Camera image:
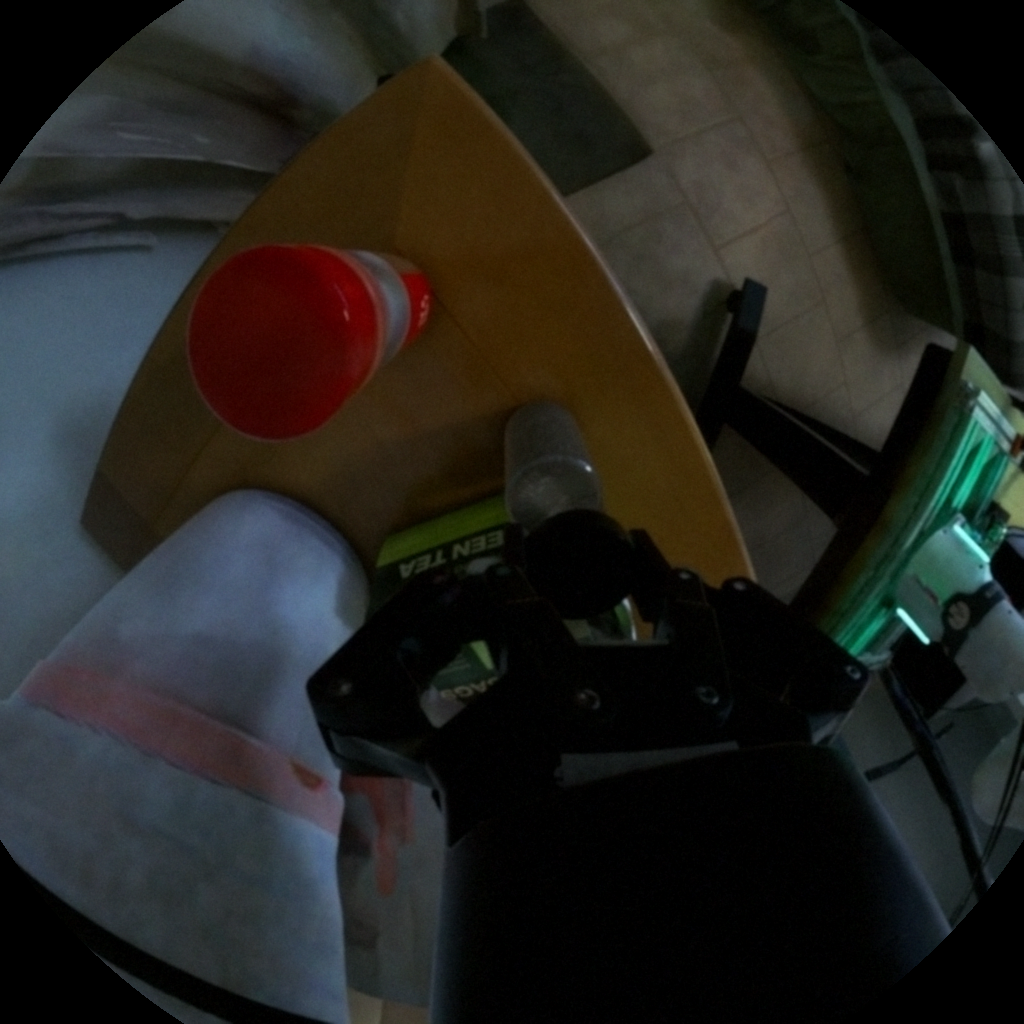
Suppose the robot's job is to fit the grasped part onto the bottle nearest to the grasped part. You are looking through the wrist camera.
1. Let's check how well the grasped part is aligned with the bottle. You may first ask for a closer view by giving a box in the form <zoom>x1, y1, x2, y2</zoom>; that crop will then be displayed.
<zoom>450, 400, 690, 640</zoom>
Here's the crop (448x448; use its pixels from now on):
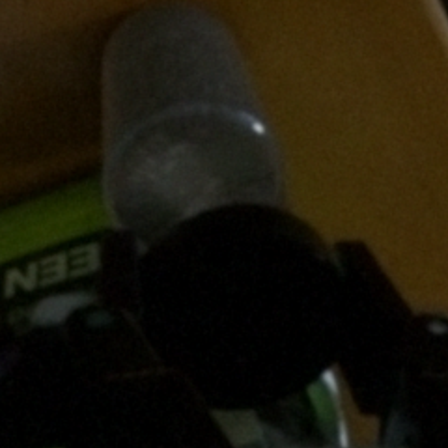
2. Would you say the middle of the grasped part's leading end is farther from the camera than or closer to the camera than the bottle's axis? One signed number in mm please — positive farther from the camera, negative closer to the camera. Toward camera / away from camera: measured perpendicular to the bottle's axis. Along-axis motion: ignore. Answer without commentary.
11.7
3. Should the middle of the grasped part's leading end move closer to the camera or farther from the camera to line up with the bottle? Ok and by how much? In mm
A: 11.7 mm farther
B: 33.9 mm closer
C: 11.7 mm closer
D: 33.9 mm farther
C
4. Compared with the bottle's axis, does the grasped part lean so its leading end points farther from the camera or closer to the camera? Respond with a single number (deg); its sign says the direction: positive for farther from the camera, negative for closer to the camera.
4
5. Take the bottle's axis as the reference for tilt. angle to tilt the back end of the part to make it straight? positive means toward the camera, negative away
-4°
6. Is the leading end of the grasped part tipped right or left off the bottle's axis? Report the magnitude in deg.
0 deg
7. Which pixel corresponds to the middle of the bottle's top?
[197, 193]
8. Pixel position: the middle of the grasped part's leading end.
[236, 296]
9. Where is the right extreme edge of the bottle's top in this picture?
[276, 176]
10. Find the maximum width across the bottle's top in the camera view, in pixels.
161 px
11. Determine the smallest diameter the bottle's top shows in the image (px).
135 px
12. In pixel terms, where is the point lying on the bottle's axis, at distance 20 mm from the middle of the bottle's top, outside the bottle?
[207, 244]
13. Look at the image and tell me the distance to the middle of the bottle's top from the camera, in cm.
17.9 cm
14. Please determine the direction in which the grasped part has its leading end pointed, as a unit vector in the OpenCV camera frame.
[0.01, -0.49, 0.87]
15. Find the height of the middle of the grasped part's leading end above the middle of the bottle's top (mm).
24.5 mm
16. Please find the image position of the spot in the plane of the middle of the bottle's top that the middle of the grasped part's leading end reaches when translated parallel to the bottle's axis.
[221, 230]
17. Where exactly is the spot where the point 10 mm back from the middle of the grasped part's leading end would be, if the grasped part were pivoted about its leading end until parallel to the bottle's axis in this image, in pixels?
[243, 327]
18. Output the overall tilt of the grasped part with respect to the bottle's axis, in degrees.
4 deg
